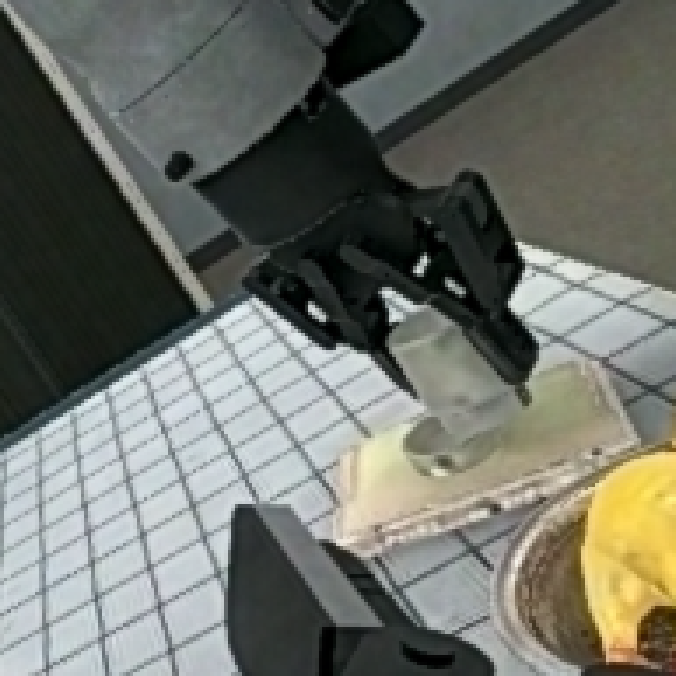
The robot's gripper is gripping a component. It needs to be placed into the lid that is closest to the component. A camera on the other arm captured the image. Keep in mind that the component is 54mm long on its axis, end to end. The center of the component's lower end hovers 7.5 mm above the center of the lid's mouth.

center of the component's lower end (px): (488, 411)
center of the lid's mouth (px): (445, 429)
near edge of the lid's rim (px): (455, 447)
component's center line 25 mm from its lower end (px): (462, 368)
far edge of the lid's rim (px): (436, 412)
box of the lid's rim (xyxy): [405, 403, 487, 455]
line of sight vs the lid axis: 63°
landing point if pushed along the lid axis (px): (496, 423)
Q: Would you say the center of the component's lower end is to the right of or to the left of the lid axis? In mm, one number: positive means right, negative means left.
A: +21.5
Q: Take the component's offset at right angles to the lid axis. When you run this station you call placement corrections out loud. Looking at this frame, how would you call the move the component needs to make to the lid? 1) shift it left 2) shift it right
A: 1
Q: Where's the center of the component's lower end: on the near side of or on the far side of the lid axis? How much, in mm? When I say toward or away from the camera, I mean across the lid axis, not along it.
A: Can't tell exactly from this view: probably between 28.0 mm to the near side and 12.0 mm to the near side. I'd look again from closer, or from another side.
